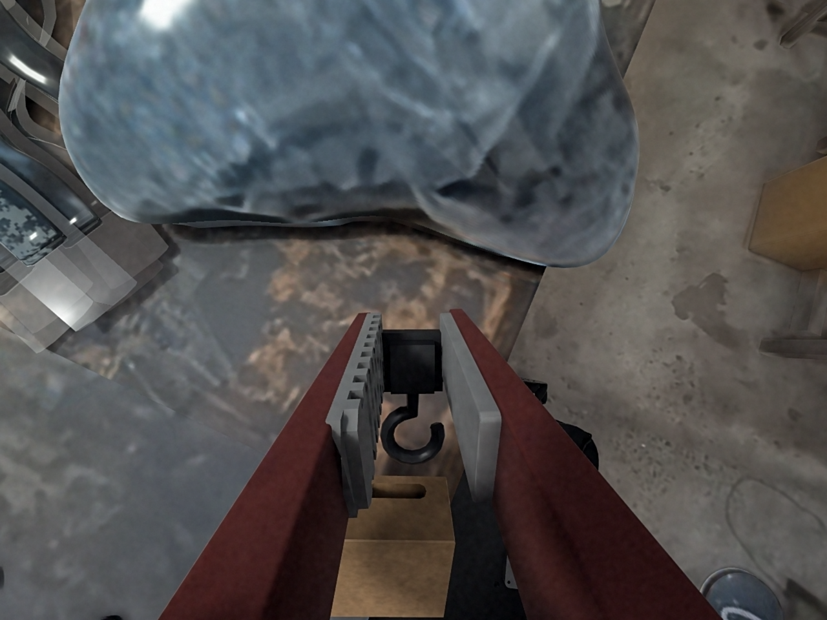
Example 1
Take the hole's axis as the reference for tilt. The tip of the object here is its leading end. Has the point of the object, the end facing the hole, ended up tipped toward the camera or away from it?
Toward the camera

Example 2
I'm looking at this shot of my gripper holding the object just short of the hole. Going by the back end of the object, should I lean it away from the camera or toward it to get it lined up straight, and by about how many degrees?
Toward the camera, 10°

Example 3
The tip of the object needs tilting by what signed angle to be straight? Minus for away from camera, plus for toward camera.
-10°

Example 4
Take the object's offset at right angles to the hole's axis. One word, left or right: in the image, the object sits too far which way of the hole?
right

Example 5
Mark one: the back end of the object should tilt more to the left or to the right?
right

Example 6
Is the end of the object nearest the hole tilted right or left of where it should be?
right

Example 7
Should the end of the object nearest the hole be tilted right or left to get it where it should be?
left

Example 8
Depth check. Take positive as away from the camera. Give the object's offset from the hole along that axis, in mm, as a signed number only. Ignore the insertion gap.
-3
